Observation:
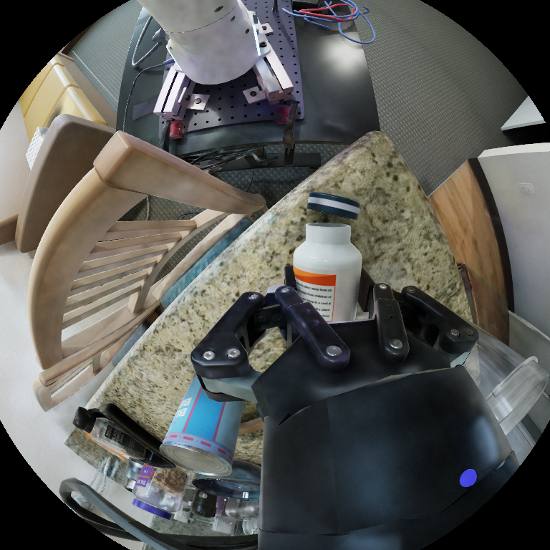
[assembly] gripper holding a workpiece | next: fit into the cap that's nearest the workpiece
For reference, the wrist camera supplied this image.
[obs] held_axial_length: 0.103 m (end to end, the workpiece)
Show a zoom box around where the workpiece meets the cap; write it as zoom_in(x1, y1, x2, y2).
zoom_in(240, 180, 400, 340)
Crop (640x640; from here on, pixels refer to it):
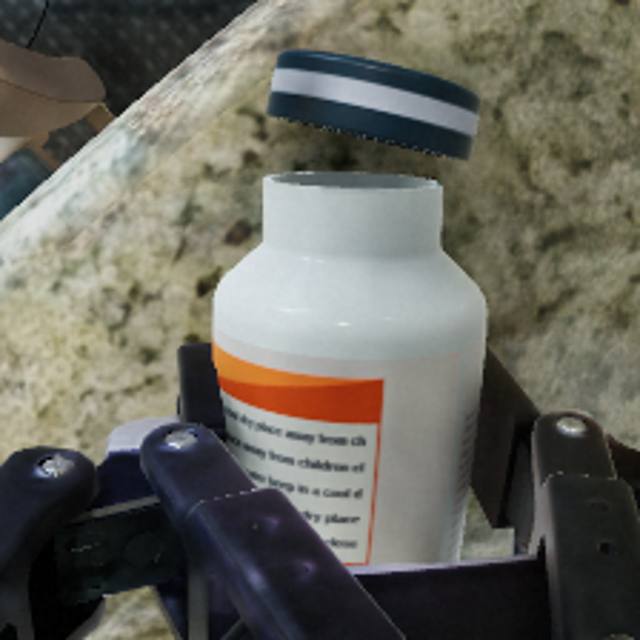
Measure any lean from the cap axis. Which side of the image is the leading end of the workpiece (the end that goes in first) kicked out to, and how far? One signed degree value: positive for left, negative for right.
11.4°
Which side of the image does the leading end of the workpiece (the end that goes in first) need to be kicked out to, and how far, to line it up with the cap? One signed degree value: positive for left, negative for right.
-11.4°
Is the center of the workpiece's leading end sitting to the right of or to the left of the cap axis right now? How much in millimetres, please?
left, 1.0 mm
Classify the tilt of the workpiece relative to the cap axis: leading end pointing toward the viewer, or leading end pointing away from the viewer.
toward
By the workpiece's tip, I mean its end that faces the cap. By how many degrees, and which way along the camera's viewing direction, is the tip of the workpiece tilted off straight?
3.5° toward the camera
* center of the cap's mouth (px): (367, 138)
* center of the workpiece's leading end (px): (353, 180)
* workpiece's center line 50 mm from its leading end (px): (343, 444)
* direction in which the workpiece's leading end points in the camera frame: [-0.03, -0.95, -0.32]
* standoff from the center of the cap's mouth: 8.0 mm
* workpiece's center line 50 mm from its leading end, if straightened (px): (291, 442)
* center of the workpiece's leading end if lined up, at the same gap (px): (359, 178)
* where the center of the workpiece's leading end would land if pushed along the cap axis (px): (362, 135)
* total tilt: 11.9°
